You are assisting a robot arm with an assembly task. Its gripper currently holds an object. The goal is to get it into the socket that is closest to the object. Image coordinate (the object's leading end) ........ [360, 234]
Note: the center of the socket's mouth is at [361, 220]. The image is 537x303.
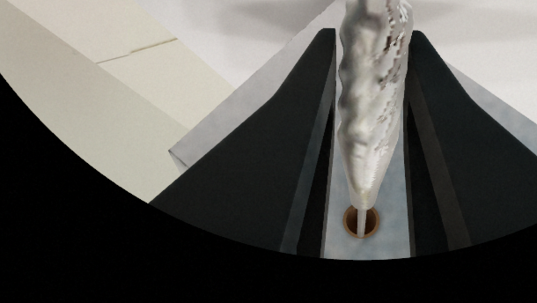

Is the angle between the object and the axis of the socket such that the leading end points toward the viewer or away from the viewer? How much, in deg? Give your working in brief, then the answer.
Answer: If it were straight, the object would be seen about 18° from end-on
It's seen about 29° from end-on
Its back end leans 29 - 18 = 11° away from the viewer, so its leading end points toward the viewer
Answer: 11 degrees toward
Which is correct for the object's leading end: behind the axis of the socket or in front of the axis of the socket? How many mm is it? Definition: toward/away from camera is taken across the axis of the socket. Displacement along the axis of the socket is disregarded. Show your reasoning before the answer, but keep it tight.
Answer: Leading end at [360, 234], socket at [361, 220]
Gap along the axis ≈ 2.2 mm
Pushed straight in, it lands at [360, 236]
Its miss has a component of 16.5 px toward the viewer
Scale that way ≈ 3.44 px/mm
Offset = 16.5 / 3.44 = 4.8 mm
Answer: 4.8 mm in front
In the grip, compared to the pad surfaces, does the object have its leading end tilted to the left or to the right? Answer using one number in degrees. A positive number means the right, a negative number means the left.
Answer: -1
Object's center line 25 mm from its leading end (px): [363, 184]
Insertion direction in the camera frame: [-0.03, 0.52, 0.86]
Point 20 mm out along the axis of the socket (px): [362, 194]
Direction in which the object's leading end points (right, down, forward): [-0.04, 0.67, 0.74]
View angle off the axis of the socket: 19 degrees
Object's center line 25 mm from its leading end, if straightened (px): [362, 201]
